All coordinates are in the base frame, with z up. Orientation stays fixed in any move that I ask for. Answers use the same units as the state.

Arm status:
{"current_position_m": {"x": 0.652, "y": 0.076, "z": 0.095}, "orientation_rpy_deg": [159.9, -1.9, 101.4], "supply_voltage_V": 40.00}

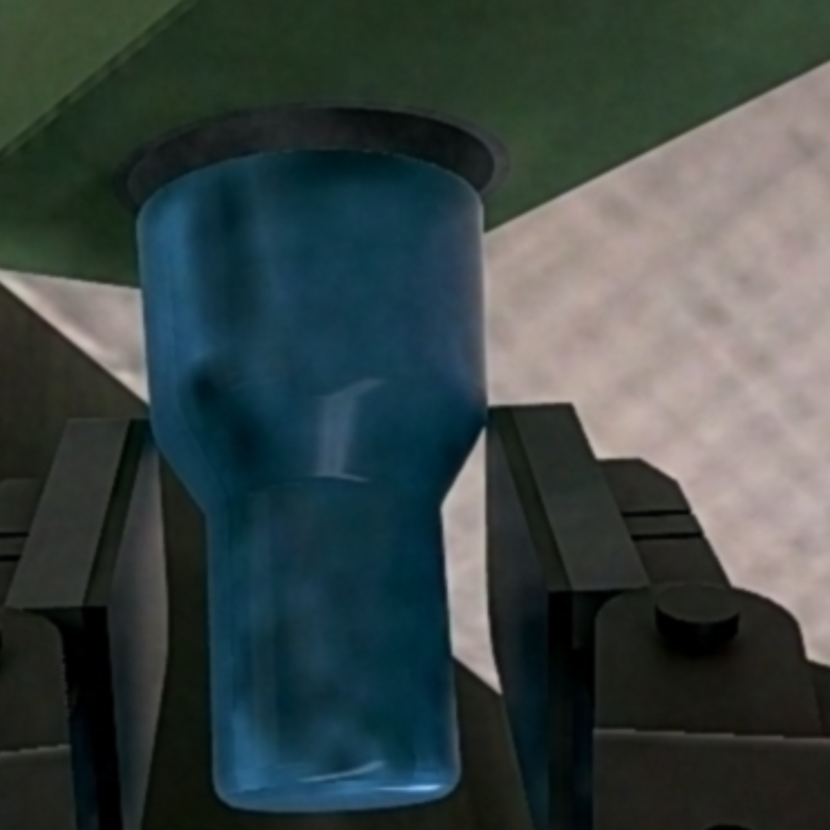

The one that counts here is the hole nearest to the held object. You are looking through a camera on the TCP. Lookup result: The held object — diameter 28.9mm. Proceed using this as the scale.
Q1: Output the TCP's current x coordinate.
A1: 0.652
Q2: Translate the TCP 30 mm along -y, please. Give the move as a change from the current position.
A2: {"x": 0.000, "y": -0.030, "z": 0.000}
